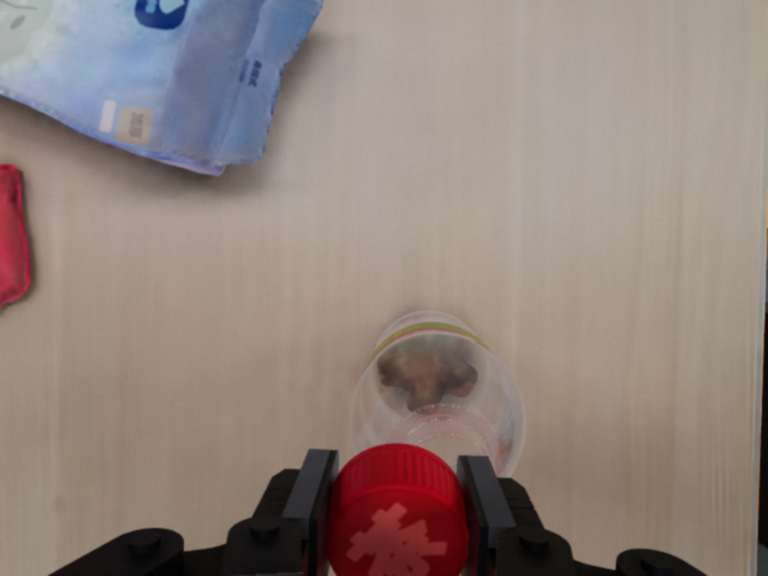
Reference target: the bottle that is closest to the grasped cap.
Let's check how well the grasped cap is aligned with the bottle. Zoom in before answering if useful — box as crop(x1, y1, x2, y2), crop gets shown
crop(220, 216, 580, 576)
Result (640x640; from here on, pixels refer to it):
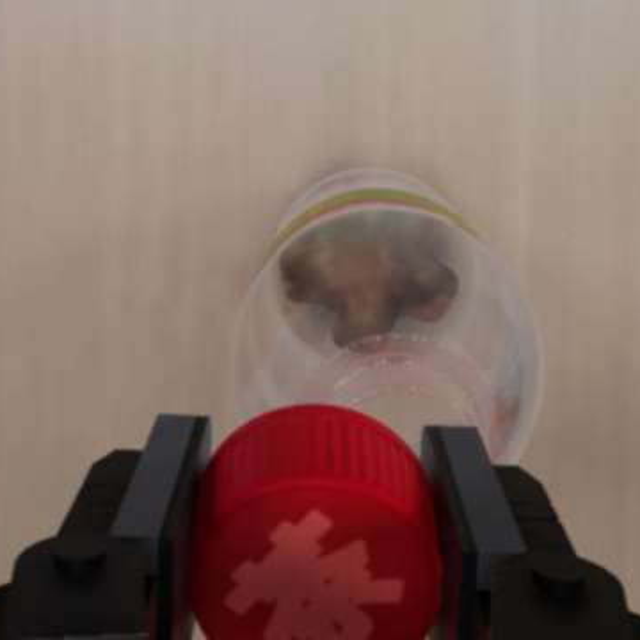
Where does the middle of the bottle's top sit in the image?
[402, 475]
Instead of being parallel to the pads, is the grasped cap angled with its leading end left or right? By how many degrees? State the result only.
Right, 0.1°
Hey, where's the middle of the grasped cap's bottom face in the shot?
[314, 509]
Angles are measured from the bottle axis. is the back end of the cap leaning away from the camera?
yes
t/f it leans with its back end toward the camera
false
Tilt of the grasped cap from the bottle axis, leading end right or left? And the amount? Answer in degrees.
Left, 1.2°
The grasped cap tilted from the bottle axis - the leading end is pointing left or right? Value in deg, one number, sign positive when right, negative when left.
-1.2
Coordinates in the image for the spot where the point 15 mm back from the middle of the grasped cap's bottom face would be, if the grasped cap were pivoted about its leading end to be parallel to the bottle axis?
[310, 556]
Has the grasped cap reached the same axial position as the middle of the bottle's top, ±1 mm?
No
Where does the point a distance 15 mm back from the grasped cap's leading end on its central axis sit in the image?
[313, 585]
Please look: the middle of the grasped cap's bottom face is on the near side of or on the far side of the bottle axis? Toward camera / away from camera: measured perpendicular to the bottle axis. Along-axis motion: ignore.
Near side
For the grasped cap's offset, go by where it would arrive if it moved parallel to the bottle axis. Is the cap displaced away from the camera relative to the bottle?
No
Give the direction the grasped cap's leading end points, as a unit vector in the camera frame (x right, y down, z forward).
[0.03, -0.25, 0.97]
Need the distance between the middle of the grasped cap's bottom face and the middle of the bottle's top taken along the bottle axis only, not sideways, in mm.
15.0 mm
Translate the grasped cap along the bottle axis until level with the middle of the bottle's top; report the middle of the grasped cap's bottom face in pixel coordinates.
[318, 470]
